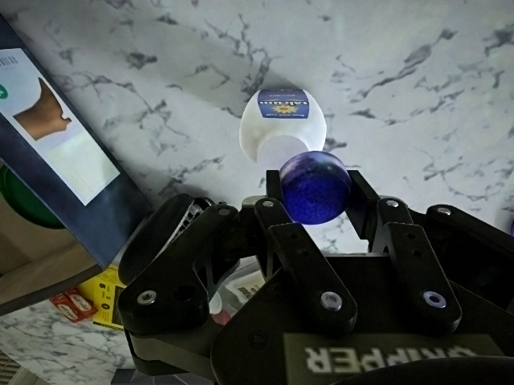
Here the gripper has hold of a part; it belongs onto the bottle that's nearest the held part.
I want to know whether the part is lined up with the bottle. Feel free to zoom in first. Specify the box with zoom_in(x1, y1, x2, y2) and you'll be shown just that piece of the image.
zoom_in(220, 70, 370, 220)
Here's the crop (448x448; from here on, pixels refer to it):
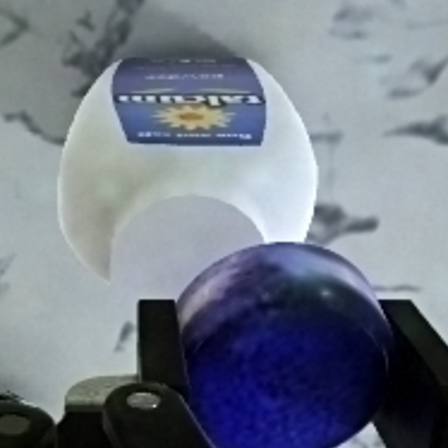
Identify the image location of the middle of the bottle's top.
x=188, y=271
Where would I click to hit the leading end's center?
x=271, y=334
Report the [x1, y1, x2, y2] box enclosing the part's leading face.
[165, 241, 378, 415]
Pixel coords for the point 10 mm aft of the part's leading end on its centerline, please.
x=279, y=366
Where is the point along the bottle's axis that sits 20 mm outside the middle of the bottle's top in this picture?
x=190, y=310
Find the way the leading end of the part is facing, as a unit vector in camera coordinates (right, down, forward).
[-0.01, -0.59, 0.81]
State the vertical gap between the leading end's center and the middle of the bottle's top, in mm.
36.4
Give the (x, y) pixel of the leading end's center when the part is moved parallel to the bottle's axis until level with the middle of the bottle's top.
x=255, y=259
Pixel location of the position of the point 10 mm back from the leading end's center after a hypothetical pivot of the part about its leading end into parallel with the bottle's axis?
x=276, y=360
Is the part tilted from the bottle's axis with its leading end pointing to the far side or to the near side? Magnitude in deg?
7.0 degrees to the near side
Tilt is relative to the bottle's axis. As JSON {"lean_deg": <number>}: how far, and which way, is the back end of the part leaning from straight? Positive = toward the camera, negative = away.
{"lean_deg": -7.0}
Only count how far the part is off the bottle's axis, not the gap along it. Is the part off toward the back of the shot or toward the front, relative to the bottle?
Toward the front
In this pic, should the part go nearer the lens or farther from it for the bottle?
Farther
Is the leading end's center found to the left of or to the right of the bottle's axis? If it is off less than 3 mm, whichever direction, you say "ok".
Right
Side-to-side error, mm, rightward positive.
15.2 mm
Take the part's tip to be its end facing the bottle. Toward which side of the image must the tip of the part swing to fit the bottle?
Right
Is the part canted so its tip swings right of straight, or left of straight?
Left
